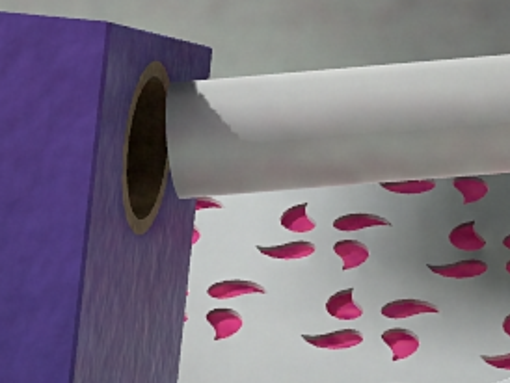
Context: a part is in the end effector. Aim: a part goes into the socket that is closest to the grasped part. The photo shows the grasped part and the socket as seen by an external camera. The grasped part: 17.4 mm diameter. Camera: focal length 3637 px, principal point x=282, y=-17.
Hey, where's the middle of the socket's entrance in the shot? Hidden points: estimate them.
x=148, y=147
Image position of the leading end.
x=176, y=140
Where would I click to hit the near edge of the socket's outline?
x=128, y=146
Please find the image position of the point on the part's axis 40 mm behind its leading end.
x=440, y=119
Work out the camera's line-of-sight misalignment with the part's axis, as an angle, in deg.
81°
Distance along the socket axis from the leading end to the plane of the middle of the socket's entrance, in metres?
0.0050 m
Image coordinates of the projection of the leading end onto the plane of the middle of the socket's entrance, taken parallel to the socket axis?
x=144, y=137
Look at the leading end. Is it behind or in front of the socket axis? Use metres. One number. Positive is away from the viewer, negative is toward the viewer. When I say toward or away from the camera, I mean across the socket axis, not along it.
-0.0027
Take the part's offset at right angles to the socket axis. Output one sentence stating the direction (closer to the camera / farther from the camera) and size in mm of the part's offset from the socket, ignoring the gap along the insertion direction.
The part is 2.7 mm closer to the camera.
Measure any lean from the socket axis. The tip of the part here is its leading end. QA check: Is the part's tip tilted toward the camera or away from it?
The tip is tilted 6° toward the camera.
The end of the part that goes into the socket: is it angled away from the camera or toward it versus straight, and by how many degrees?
Toward the camera, 6°
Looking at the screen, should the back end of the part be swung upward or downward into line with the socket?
downward
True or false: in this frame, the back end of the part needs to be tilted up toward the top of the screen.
False
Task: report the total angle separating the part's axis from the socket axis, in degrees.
12°
